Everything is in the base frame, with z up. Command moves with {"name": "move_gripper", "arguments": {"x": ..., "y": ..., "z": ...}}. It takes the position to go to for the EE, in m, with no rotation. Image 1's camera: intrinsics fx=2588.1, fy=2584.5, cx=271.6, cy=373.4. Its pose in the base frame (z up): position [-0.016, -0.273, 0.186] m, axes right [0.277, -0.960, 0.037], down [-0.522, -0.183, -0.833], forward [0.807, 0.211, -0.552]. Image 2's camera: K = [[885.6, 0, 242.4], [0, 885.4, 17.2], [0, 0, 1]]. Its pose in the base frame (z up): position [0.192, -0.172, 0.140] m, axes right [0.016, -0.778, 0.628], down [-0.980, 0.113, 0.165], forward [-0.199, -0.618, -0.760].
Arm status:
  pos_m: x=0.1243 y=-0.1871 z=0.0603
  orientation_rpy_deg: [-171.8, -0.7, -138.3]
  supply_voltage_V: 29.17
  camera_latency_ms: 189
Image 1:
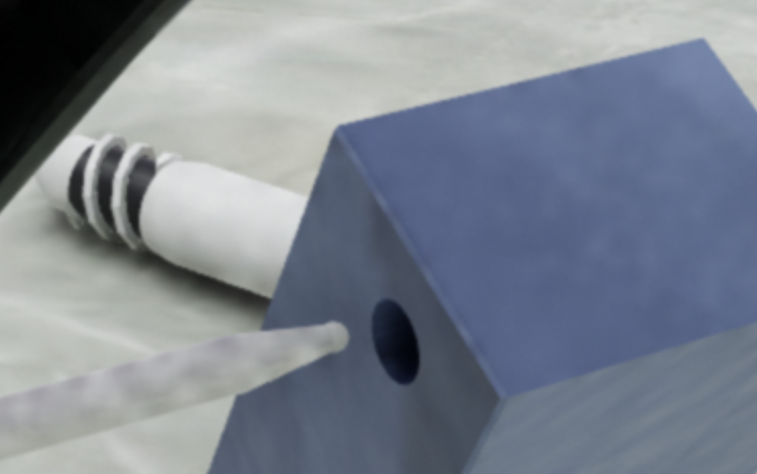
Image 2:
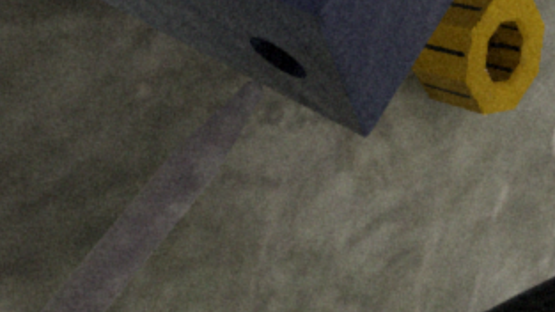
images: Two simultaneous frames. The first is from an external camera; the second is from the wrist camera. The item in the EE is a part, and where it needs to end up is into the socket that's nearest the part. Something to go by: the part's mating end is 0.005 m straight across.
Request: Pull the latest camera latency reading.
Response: 189 ms

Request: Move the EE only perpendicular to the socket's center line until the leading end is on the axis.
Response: {"name": "move_gripper", "arguments": {"x": 0.1234, "y": -0.1880, "z": 0.0589}}

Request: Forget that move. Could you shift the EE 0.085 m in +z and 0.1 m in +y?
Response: {"name": "move_gripper", "arguments": {"x": 0.1243, "y": -0.0871, "z": 0.1453}}
